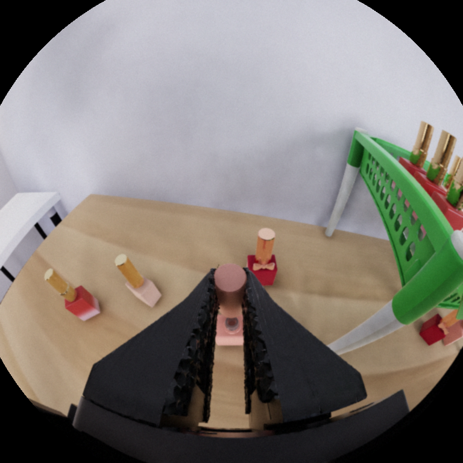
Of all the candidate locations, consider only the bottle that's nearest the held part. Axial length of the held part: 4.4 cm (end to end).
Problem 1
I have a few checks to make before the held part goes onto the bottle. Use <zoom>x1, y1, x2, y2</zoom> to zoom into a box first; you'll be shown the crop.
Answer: <zoom>190, 240, 290, 340</zoom>
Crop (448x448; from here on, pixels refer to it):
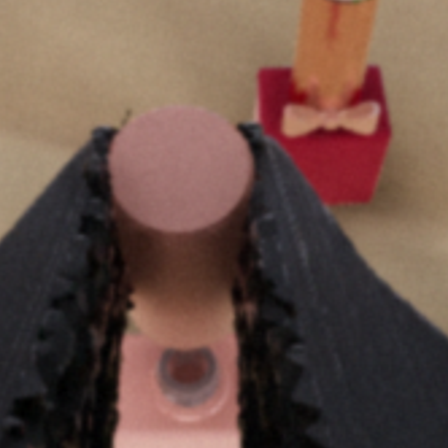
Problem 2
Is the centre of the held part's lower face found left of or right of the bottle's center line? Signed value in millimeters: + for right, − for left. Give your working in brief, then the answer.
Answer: Leading end at [185, 294], bottle at [187, 366]
Gap along the axis ≈ 25.9 mm
Pushed straight on, it lands at [189, 349]
Its miss has a component of 4.0 px right
Scale that way ≈ 5.75 px/mm
Offset = 4.0 / 5.75 = 0.7 mm
Answer: +0.7
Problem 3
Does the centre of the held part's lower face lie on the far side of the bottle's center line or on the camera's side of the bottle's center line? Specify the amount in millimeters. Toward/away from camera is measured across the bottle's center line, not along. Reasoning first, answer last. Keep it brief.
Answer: Leading end at [185, 294], bottle at [187, 366]
Gap along the axis ≈ 25.9 mm
Pushed straight on, it lands at [189, 349]
Its miss has a component of 16.3 px away from the camera
Scale that way ≈ 5.25 px/mm
Offset = 16.3 / 5.25 = 3.1 mm
Answer: 3.1 mm to the far side
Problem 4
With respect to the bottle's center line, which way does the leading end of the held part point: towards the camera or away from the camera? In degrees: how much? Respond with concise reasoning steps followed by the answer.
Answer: Leading end at [185, 294]
30 mm back along its center line: [181, 219]
If it were straight, that would be at [177, 196]
The difference has a component of 23.1 px towards the camera
At about 7.44 px/mm, that's 23.1 / 7.44 = 3.1 mm
Its rear end leans asin(3.1 / 30) = 6° that way, so its leading end points away from the camera
Answer: 6° away
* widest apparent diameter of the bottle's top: 59 px
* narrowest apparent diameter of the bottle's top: 53 px
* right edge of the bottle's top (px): [217, 363]
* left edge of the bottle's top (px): [157, 368]
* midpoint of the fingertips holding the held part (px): [183, 168]
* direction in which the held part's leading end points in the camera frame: [0.01, 0.65, 0.76]
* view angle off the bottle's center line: 18°
